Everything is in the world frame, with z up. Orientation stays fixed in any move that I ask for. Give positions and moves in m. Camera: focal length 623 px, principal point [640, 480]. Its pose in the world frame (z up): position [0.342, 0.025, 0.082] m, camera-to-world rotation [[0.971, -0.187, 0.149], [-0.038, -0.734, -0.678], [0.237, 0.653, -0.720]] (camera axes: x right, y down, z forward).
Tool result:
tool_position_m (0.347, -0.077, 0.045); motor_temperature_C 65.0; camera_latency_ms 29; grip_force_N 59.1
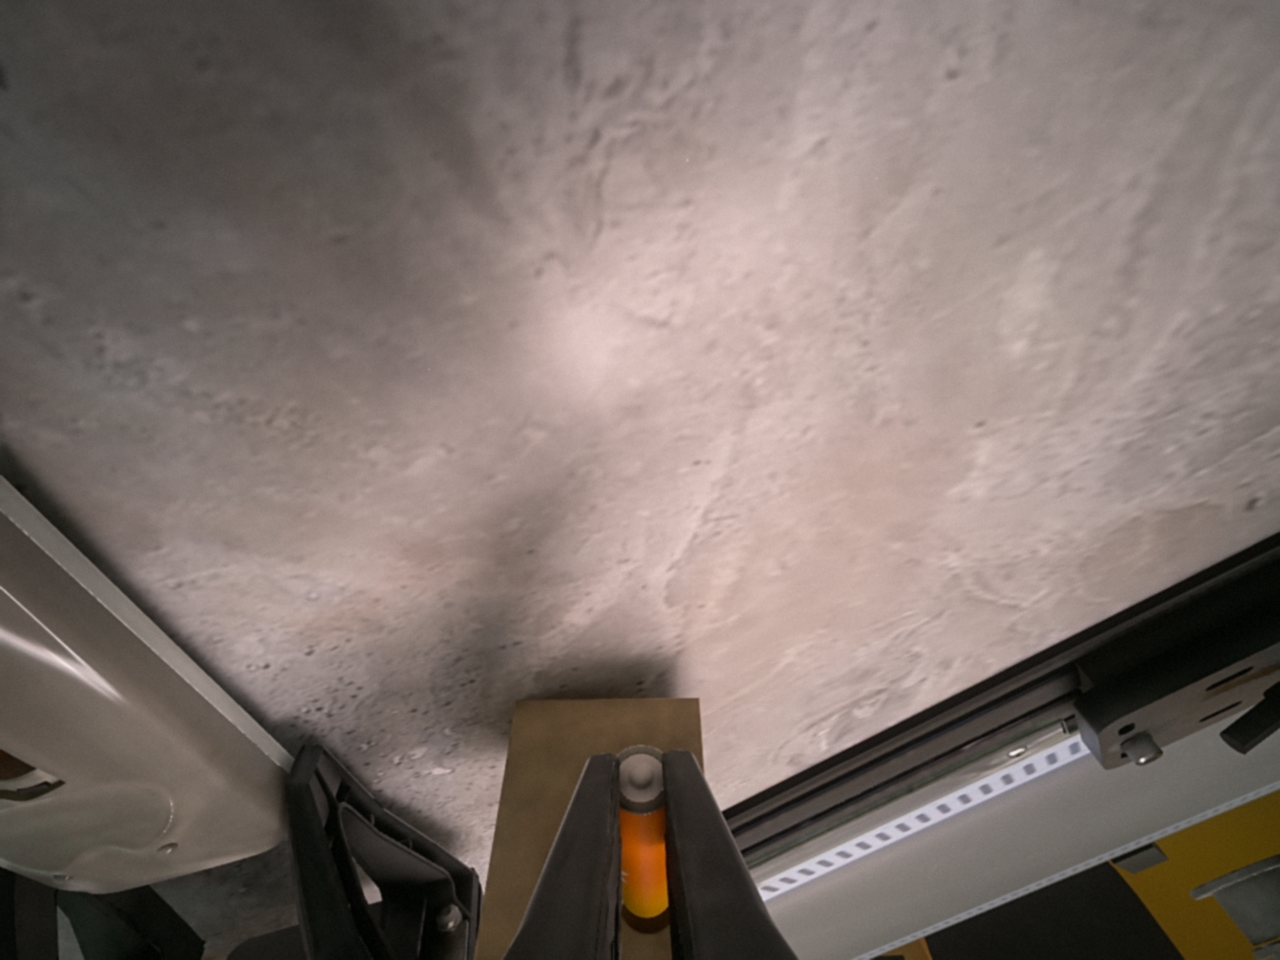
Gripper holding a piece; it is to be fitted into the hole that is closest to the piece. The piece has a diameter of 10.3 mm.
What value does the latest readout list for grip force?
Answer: 59.1 N
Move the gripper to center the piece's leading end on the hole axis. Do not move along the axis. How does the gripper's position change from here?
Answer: (0.000, 0.000, 0.001)
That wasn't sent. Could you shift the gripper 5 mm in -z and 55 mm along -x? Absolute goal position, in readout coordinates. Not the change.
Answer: (0.292, -0.077, 0.040)
